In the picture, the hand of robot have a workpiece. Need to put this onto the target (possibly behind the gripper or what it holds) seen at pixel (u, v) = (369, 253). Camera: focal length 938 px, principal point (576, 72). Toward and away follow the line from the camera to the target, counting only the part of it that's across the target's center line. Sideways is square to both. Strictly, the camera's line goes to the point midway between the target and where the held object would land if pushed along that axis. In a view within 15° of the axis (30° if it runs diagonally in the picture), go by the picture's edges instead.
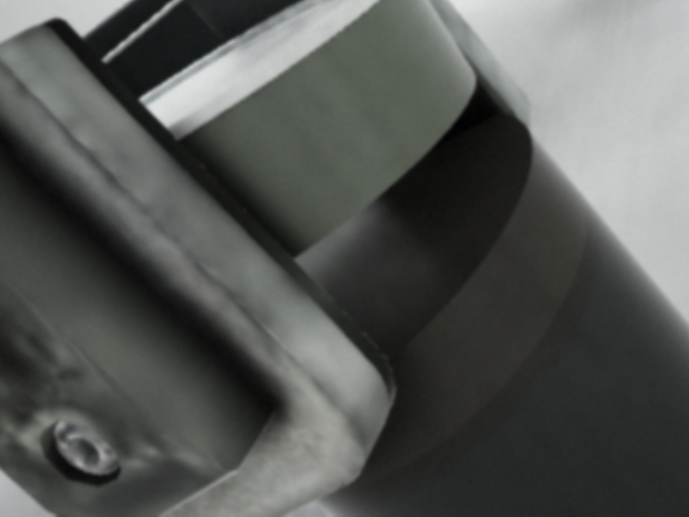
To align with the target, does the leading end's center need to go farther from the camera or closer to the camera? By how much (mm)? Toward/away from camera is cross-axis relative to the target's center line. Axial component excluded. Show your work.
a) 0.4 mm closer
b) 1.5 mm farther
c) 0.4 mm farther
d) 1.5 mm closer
Leading end at (291, 187), target at (369, 253)
Gap along the axis ≈ 10.9 mm
Pushed straight on, it lands at (367, 263)
Its miss has a component of 5.6 px closer to the camera
Scale that way ≈ 3.76 px/mm
Offset = 5.6 / 3.76 = 1.5 mm
Final answer: b
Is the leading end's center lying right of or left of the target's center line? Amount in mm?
0.8 mm left
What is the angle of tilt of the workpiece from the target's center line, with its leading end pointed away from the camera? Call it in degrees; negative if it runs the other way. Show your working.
Leading end at (291, 187)
10 mm back along its center line: (228, 99)
If it were straight, that would be at (215, 110)
The difference has a component of 0.9 px farther from the camera
At about 1.91 px/mm, that's 0.9 / 1.91 = 0.5 mm
Its tail end leans asin(0.5 / 10) = 3° that way, so its leading end points closer to the camera
Final answer: -3
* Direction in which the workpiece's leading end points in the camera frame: [0.49, 0.83, 0.28]
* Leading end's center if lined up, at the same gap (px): (295, 177)
